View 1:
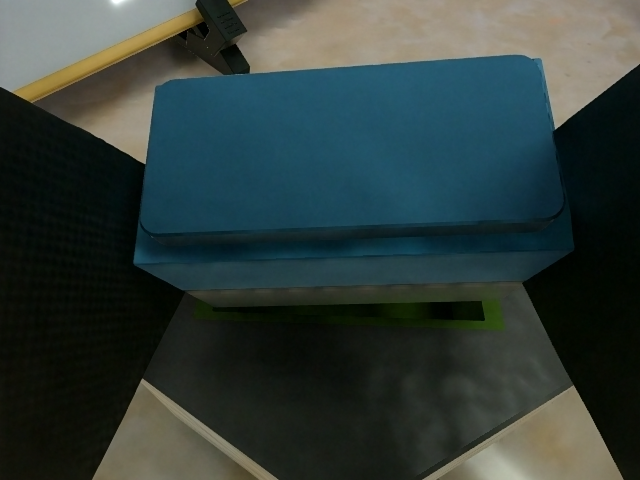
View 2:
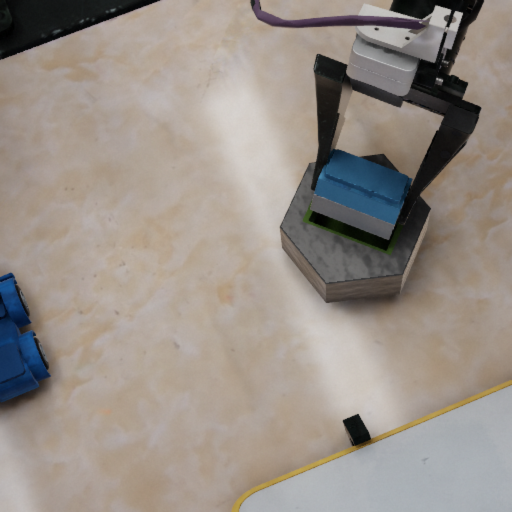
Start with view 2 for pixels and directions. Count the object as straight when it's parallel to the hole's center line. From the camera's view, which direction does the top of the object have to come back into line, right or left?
Left
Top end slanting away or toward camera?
away
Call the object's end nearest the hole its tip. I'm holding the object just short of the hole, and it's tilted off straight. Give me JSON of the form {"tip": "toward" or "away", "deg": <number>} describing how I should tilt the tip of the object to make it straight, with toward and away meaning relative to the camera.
{"tip": "away", "deg": 16}
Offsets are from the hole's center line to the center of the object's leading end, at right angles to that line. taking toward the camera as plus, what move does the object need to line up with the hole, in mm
+1.6 mm
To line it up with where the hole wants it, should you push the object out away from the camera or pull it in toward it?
Pull in
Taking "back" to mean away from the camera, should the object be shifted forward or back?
forward
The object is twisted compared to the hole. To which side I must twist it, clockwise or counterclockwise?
Clockwise
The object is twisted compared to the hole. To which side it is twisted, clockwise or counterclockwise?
Counterclockwise
